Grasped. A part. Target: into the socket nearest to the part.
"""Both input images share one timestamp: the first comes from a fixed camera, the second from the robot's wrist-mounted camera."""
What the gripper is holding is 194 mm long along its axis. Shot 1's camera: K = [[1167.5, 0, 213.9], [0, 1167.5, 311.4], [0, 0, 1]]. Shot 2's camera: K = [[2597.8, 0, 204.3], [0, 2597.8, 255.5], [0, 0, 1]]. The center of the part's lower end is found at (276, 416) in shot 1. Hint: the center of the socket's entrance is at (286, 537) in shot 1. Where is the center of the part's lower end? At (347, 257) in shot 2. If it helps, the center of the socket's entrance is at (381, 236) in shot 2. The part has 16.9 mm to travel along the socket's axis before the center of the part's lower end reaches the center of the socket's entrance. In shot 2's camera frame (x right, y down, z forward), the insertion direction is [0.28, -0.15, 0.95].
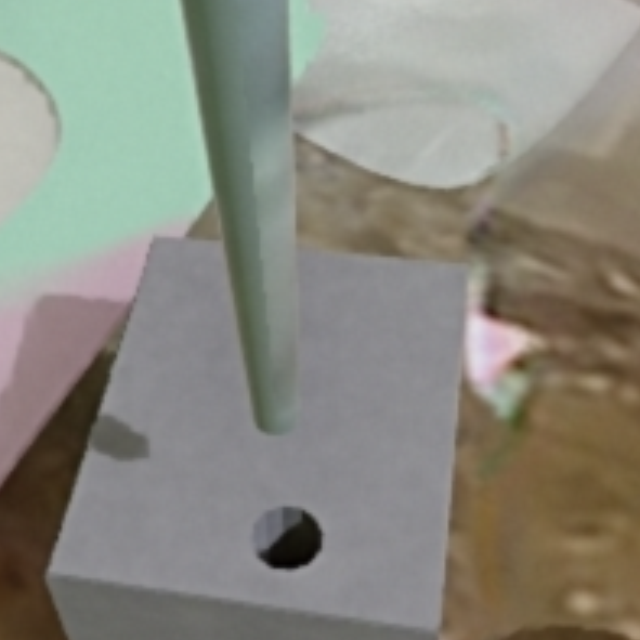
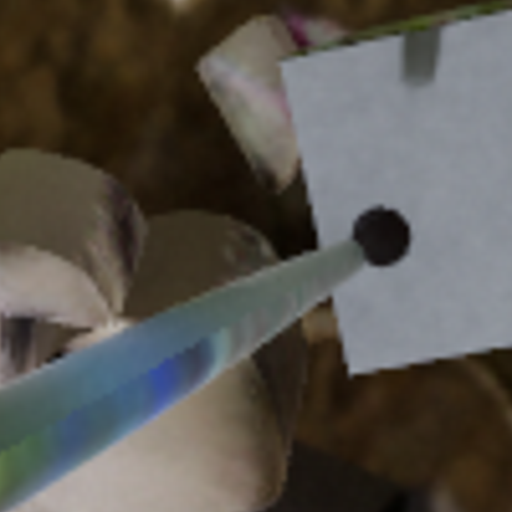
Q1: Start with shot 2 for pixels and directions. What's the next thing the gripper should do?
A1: It's lined up and straight, so slide it straight in.
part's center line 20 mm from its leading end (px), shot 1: (259, 224)
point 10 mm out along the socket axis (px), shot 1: (283, 473)
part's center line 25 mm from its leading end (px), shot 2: (282, 296)
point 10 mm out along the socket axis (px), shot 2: (359, 251)
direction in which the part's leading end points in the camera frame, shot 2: [0.27, -0.13, 0.95]
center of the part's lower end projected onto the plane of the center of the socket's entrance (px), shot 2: (384, 232)
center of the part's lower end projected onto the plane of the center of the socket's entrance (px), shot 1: (282, 532)
